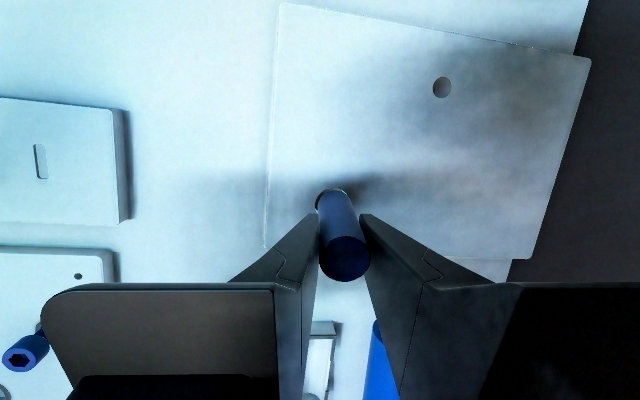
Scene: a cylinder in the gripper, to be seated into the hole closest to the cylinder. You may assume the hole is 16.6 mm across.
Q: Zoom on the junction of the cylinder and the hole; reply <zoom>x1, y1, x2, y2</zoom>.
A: <zoom>290, 170, 400, 280</zoom>
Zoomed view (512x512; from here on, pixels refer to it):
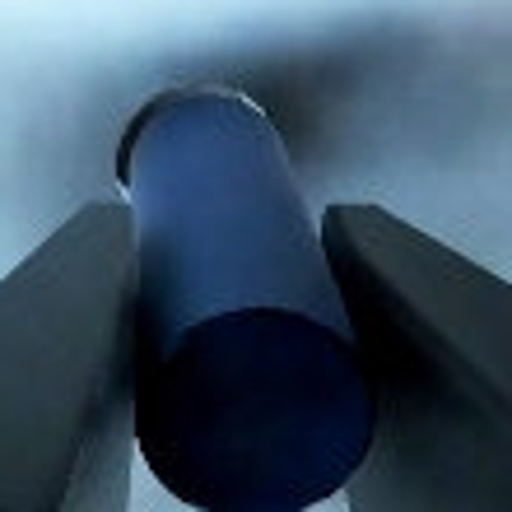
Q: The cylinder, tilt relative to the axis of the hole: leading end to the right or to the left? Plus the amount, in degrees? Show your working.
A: Leading end at [207, 169]
30 mm back along its center line: [232, 296]
If it were straight, that would be at [285, 274]
The difference has a component of 51.7 px to the left
At about 12.48 px/mm, that's 51.7 / 12.48 = 4.1 mm
Its back end leans asin(4.1 / 30) = 8° that way, so its leading end points to the right
Answer: right, 8°
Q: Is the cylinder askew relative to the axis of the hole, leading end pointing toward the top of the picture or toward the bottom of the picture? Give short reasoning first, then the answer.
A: Leading end at [207, 169]
30 mm back along its center line: [232, 296]
If it were straight, that would be at [285, 274]
The difference has a component of 20.8 px toward the bottom of the picture
At about 12.0 px/mm, that's 20.8 / 12.0 = 1.7 mm
Its back end leans asin(1.7 / 30) = 3° that way, so its leading end points toward the top of the picture
Answer: up
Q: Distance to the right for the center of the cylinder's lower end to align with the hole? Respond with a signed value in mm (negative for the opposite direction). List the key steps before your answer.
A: Leading end at [207, 169], hole at [198, 164]
Gap along the axis ≈ 3.1 mm
Pushed straight in, it lands at [201, 160]
Its miss has a component of 2.9 px to the right
Scale that way ≈ 9.63 px/mm
Offset = 2.9 / 9.63 = 0.3 mm
Answer: -0.3
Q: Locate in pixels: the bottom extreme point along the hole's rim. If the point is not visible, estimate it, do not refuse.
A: [197, 243]
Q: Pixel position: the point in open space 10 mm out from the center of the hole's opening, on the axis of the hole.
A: [219, 193]
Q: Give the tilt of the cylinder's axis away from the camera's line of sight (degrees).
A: 20°
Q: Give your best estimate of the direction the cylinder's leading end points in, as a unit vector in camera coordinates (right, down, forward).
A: [-0.02, -0.31, 0.95]
